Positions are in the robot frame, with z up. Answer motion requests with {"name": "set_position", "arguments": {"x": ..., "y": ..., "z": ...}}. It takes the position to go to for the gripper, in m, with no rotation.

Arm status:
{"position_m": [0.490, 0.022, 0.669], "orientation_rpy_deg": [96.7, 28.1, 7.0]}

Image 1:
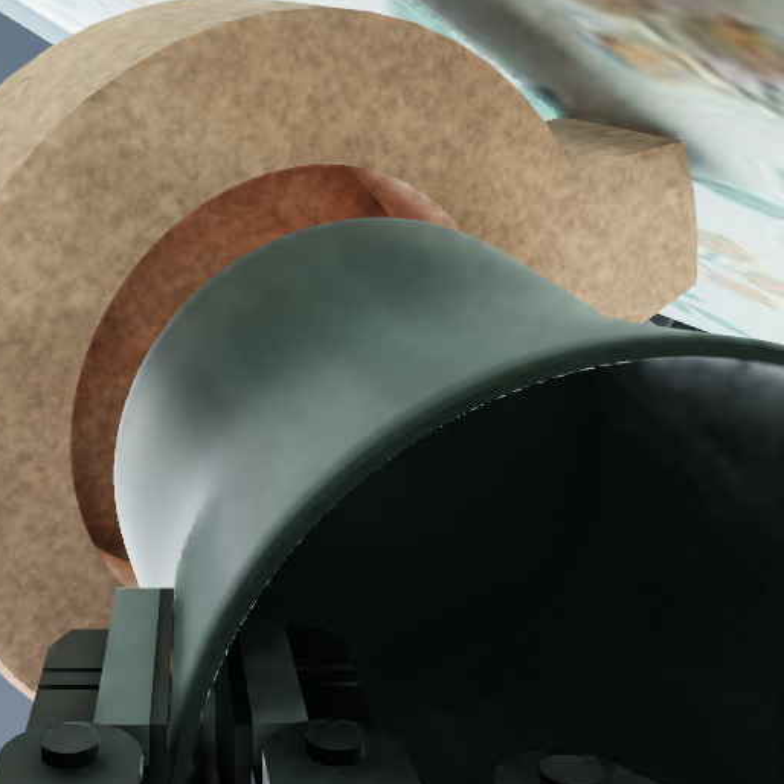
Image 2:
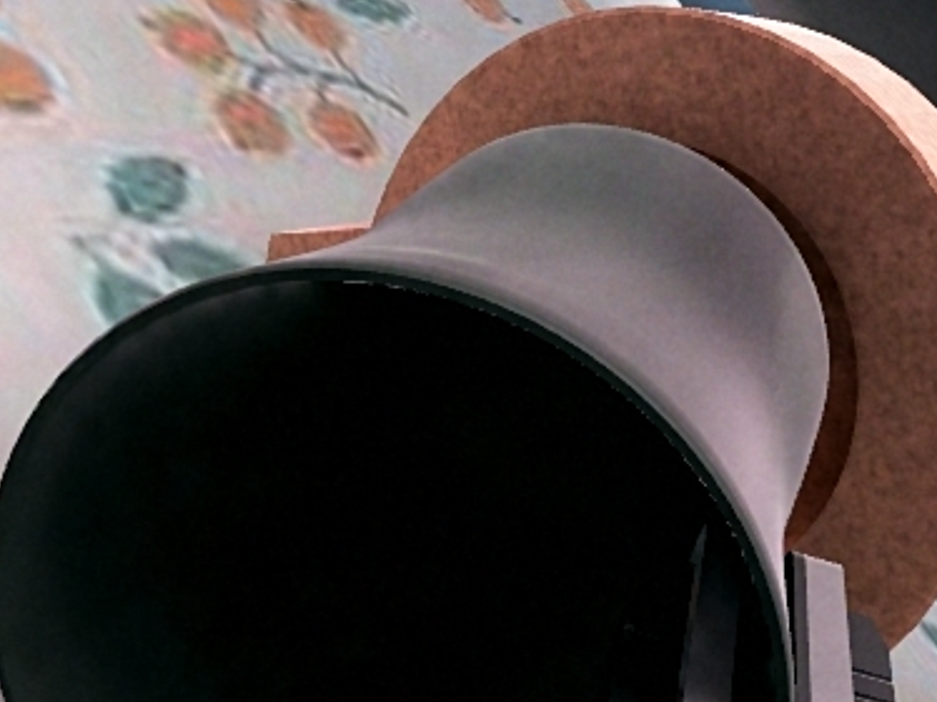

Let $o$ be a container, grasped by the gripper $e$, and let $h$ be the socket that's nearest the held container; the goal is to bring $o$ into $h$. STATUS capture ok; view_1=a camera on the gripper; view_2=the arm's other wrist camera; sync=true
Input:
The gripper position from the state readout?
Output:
[0.490, 0.022, 0.669]
